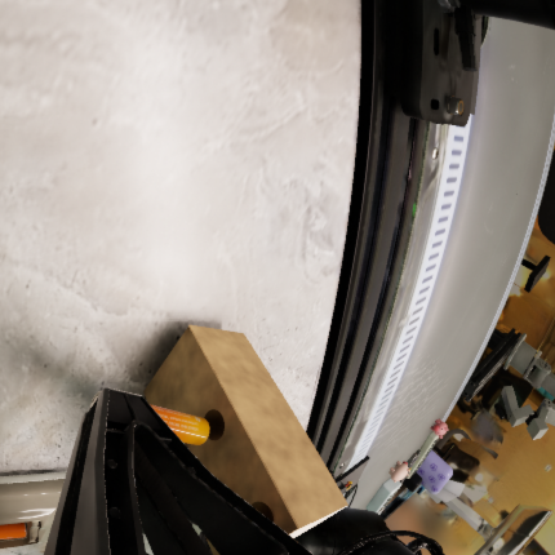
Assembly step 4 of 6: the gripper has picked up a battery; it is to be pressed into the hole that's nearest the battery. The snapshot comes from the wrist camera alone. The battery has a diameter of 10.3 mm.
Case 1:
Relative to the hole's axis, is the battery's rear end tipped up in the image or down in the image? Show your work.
Leading end at x=201, y=431
10 mm back along its center line: x=180, y=427
If it were straight, that would be at x=179, y=433
The difference has a component of 6.1 px up in the image
At about 2.84 px/mm, that's 6.1 / 2.84 = 2.1 mm
Its rear end leans asin(2.1 / 10) = 12° that way, so its leading end points down in the image
Answer: Up
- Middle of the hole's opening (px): x=213, y=425
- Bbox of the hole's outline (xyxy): [203, 409, 224, 440]
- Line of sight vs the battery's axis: 49 degrees
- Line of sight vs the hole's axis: 48 degrees
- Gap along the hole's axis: 6.0 mm
